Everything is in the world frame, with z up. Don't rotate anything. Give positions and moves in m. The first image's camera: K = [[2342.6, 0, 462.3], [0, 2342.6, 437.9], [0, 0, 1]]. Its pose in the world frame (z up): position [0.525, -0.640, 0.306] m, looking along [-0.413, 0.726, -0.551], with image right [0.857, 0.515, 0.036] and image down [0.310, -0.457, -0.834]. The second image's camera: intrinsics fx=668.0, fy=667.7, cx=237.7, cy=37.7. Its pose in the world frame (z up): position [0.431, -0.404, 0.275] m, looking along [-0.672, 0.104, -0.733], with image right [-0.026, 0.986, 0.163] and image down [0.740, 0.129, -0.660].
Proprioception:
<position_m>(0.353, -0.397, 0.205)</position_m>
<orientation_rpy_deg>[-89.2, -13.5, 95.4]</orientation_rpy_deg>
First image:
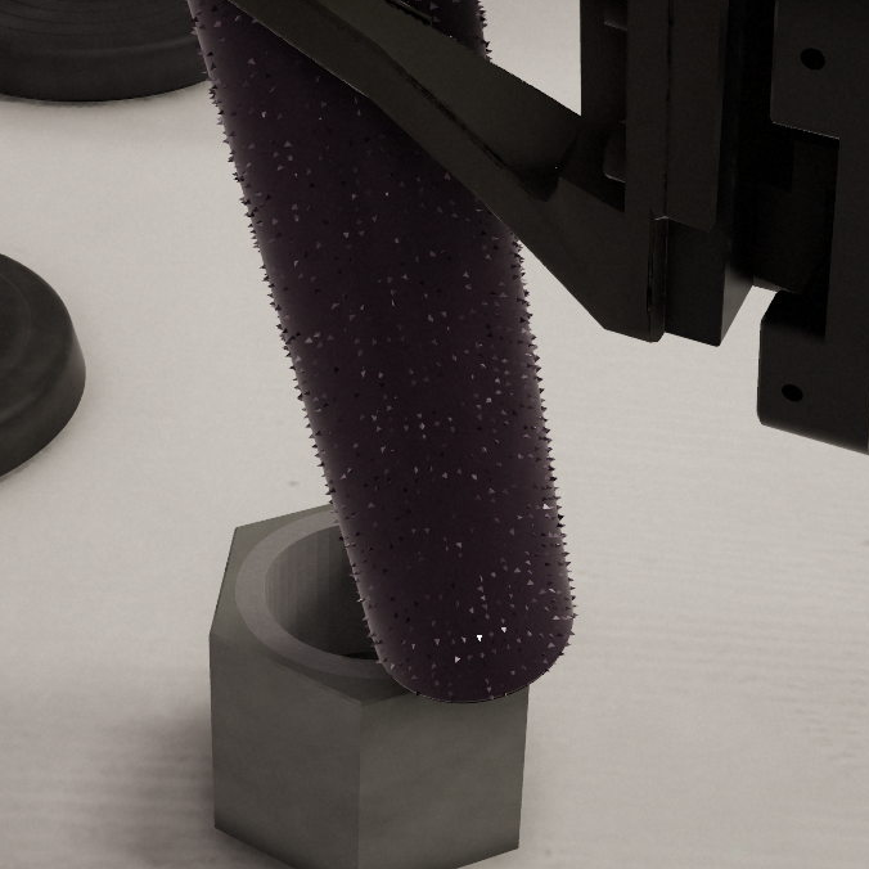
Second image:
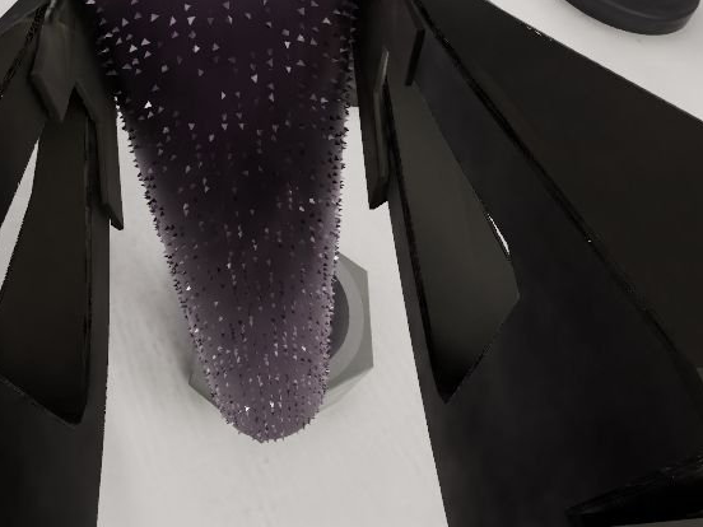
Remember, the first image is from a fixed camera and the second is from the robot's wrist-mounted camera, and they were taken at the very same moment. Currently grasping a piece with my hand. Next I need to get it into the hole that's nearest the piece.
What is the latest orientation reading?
[-89.2, -13.5, 95.4]
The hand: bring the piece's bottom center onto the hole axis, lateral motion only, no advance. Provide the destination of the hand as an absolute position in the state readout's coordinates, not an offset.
(0.327, -0.387, 0.205)
